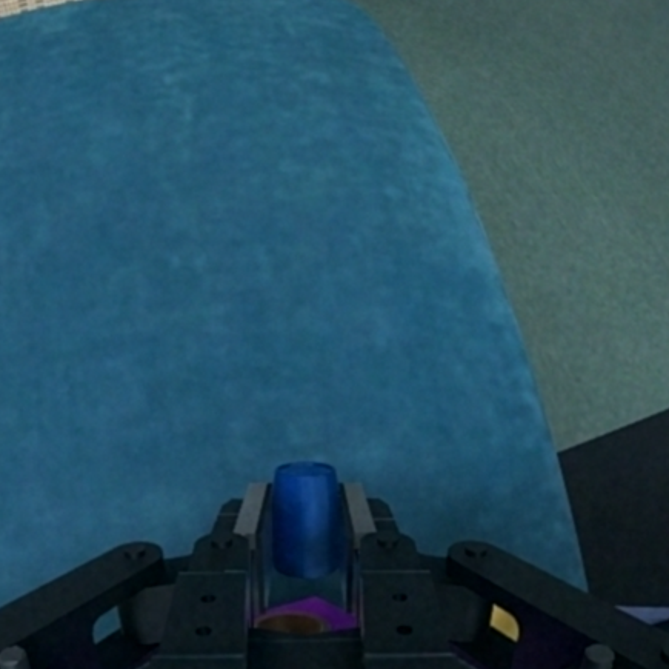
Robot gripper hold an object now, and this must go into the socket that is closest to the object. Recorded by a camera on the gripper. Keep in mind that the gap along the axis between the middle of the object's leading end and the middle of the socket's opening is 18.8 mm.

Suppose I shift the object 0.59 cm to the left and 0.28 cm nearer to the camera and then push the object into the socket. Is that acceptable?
Not yet. Tilt the object's back end 5° further from the camera, pivoting on its leading end. Then make that move, and push it straight in.
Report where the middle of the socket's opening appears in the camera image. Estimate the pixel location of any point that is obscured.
(288, 628)
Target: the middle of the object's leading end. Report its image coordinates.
(306, 565)
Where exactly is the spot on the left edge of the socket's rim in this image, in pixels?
(254, 628)
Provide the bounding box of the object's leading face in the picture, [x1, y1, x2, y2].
[273, 552, 339, 579]
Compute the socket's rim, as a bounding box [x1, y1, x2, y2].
[254, 614, 322, 643]
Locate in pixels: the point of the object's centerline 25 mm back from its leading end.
(305, 482)
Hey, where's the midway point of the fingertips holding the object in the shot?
(305, 523)
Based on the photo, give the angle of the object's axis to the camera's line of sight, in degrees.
66°
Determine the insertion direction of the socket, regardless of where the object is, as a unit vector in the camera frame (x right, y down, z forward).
[0.02, 0.99, 0.11]
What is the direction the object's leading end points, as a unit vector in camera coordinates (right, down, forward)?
[0.00, 0.98, 0.20]
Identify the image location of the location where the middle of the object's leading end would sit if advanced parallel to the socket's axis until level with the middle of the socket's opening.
(308, 623)
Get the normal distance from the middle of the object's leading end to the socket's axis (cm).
0.65 cm
